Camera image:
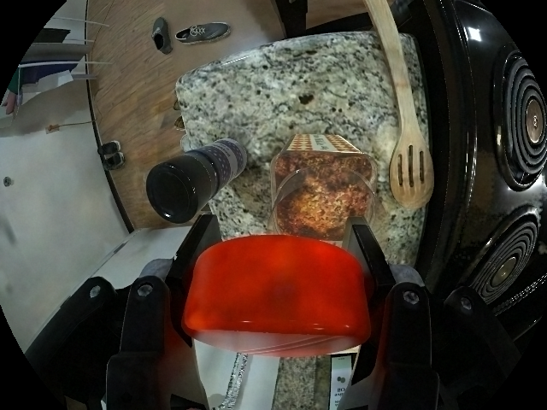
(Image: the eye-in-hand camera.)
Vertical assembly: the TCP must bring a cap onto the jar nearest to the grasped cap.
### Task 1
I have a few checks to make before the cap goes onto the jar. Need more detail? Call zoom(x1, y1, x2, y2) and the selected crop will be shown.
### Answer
zoom(130, 70, 440, 380)
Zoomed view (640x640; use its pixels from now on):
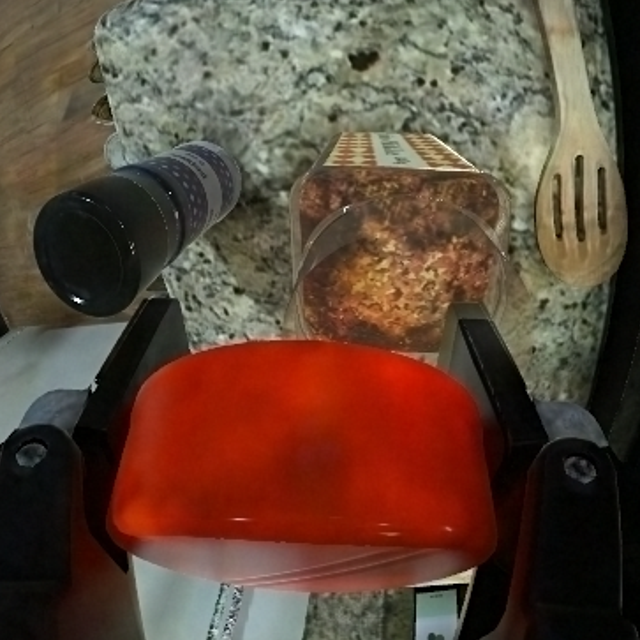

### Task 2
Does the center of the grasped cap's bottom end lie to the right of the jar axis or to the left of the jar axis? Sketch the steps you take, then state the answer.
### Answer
Leading end at (305,446), jar at (410,355)
Gap along the axis ≈ 18.8 mm
Pushed straight on, it lands at (318,376)
Its miss has a component of 92.8 px to the left
Scale that way ≈ 5.09 px/mm
Offset = 92.8 / 5.09 = 18.2 mm
=> left

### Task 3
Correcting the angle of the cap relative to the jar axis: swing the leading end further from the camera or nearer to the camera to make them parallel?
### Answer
further

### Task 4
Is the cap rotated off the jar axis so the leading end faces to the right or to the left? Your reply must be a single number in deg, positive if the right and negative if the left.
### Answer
-4

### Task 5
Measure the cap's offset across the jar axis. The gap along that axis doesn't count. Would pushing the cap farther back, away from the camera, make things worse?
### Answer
Yes

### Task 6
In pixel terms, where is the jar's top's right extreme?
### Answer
(534,352)

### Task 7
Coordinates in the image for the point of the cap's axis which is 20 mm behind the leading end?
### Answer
(299,563)

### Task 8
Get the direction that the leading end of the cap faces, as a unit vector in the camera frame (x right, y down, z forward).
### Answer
[0.06, -0.66, 0.75]
